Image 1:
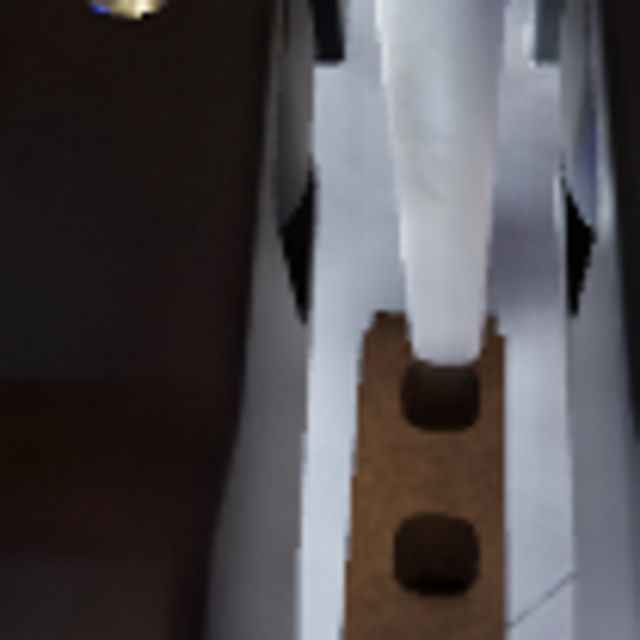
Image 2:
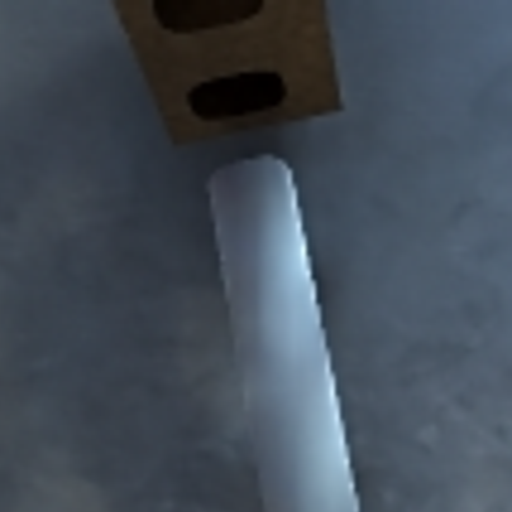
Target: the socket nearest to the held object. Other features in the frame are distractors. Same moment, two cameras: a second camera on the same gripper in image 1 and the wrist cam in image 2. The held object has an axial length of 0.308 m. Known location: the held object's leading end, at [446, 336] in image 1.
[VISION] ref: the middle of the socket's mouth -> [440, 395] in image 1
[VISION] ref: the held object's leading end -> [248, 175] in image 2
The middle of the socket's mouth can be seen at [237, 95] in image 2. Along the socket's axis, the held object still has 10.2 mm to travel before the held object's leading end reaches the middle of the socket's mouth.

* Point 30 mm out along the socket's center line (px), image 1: [443, 313]
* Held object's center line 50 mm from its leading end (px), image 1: [444, 228]
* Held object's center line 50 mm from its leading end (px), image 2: [309, 491]
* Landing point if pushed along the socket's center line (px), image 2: [237, 114]
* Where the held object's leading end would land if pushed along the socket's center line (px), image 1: [445, 363]
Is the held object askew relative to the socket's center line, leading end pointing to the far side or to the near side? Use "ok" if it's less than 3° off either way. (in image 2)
Far side
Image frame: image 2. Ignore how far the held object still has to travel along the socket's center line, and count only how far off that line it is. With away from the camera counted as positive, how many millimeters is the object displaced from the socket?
5.3 mm
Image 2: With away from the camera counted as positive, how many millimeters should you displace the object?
-5.3 mm
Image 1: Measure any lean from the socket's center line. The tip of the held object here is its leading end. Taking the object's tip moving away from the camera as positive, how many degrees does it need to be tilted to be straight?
-8.8°
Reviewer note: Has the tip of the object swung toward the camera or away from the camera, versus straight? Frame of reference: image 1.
The tip has swung 8.8° away from the camera.
